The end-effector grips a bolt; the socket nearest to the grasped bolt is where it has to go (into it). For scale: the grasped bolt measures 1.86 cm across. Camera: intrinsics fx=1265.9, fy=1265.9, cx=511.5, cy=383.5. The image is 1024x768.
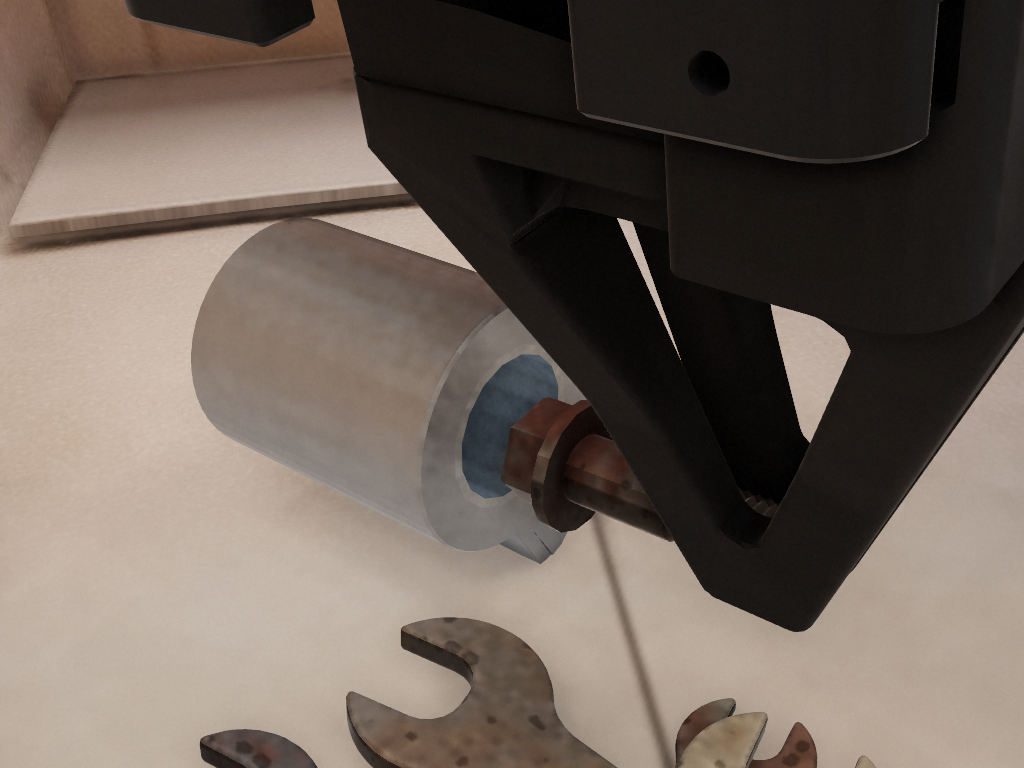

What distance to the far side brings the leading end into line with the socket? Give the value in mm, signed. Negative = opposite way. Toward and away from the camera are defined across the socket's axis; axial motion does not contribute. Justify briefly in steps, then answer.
Leading end at [532, 448], socket at [512, 426]
Gap along the axis ≈ 7.1 mm
Pushed straight in, it lands at [494, 432]
Its miss has a component of 13.6 px to the near side
Scale that way ≈ 3.75 px/mm
Offset = 13.6 / 3.75 = 3.6 mm
Answer: 3.6
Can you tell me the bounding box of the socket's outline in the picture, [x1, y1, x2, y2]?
[461, 354, 558, 497]
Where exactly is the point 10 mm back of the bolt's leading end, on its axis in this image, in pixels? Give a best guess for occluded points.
[589, 470]
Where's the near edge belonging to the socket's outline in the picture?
[471, 409]
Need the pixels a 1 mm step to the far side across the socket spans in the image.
3.7
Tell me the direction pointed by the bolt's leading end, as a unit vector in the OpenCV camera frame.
[-0.78, -0.28, 0.56]
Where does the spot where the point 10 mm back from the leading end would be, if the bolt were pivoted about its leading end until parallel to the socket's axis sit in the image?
[589, 472]
